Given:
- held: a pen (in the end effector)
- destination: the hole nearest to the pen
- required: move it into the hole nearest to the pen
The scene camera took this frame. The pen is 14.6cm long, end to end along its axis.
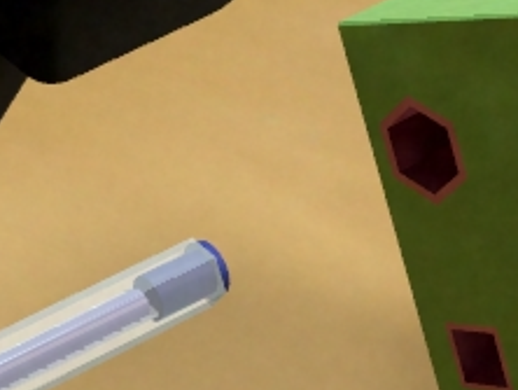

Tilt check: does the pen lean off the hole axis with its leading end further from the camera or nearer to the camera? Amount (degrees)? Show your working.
Leading end at (212, 263)
20 mm back along its center line: (64, 336)
If it were straight, that would be at (72, 338)
The difference has a component of 7.0 px further from the camera
At about 4.8 px/mm, that's 7.0 / 4.8 = 1.5 mm
Its rear end leans asin(1.5 / 20) = 4° that way, so its leading end points nearer to the camera
Final answer: Nearer, 4°
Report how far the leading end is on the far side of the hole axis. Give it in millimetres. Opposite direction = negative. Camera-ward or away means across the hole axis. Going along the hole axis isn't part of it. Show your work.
Leading end at (212, 263), hole at (422, 150)
Gap along the axis ≈ 36.1 mm
Pushed straight in, it lands at (433, 144)
Its miss has a component of 12.5 px nearer to the camera
Scale that way ≈ 5.43 px/mm
Offset = 12.5 / 5.43 = 2.3 mm
Final answer: -2.3
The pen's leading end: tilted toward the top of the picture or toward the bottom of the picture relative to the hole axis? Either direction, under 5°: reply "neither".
neither
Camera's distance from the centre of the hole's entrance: 27.3 cm
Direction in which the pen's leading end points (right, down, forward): [0.77, -0.37, 0.52]
